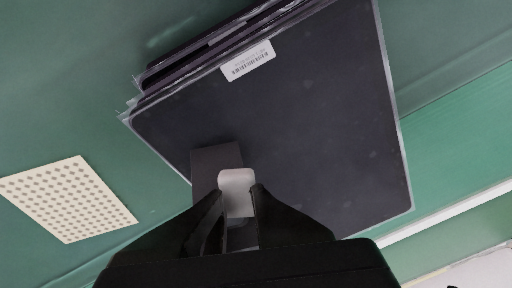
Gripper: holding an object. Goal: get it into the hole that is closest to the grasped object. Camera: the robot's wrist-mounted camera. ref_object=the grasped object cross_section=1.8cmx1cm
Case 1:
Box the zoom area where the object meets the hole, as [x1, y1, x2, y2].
[180, 140, 300, 260]
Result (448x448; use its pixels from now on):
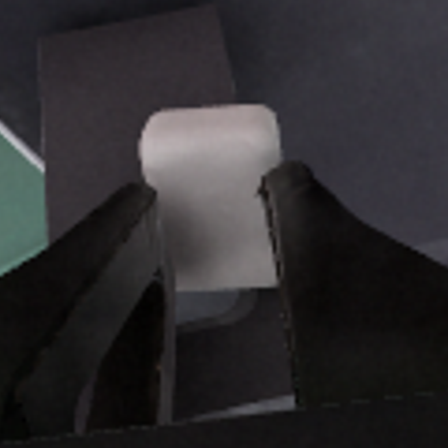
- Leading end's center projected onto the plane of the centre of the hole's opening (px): (233, 283)

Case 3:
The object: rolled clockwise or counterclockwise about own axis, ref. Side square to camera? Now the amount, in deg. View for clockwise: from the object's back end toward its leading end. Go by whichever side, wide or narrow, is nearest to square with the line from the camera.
Clockwise, 11.4 deg
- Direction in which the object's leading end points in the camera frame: [0.11, 0.90, 0.43]

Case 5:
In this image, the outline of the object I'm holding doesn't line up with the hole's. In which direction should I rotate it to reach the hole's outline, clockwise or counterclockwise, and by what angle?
Counterclockwise, 12.3°.

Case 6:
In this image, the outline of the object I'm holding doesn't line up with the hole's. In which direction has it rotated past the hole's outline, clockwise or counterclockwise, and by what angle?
Clockwise, 12.3°.
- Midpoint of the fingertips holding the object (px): (220, 208)
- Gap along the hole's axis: 2 mm
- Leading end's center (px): (231, 274)
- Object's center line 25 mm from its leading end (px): (206, 124)

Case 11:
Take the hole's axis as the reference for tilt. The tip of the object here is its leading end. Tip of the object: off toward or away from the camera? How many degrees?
Toward, 18.1°

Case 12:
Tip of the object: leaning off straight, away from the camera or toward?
Toward

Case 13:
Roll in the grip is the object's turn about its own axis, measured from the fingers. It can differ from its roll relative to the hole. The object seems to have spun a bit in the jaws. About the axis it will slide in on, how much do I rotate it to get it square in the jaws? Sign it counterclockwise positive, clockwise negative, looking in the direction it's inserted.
5.6°

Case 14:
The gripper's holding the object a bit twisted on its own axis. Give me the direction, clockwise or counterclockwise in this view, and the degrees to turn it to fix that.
Counterclockwise, 5.6°

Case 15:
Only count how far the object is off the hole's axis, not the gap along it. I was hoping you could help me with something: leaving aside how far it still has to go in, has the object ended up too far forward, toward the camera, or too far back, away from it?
forward
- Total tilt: 18.3 deg
